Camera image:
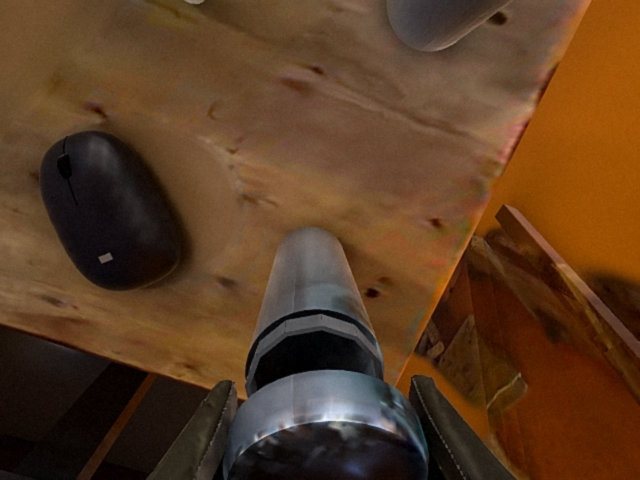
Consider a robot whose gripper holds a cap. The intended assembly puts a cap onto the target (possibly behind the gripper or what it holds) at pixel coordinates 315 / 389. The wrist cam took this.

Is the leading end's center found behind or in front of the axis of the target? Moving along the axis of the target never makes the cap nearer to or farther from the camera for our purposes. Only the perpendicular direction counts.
in front
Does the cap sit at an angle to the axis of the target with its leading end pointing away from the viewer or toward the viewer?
toward
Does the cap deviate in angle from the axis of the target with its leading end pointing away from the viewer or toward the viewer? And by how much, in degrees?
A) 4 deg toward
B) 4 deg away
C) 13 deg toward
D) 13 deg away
C
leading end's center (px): (324, 440)
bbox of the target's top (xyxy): [245, 326, 384, 448]
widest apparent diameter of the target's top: 139 px
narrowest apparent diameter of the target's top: 119 px
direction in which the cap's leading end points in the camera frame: [-0.04, -0.45, 0.89]
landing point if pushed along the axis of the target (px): (320, 379)
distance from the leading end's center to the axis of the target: 3.9 mm
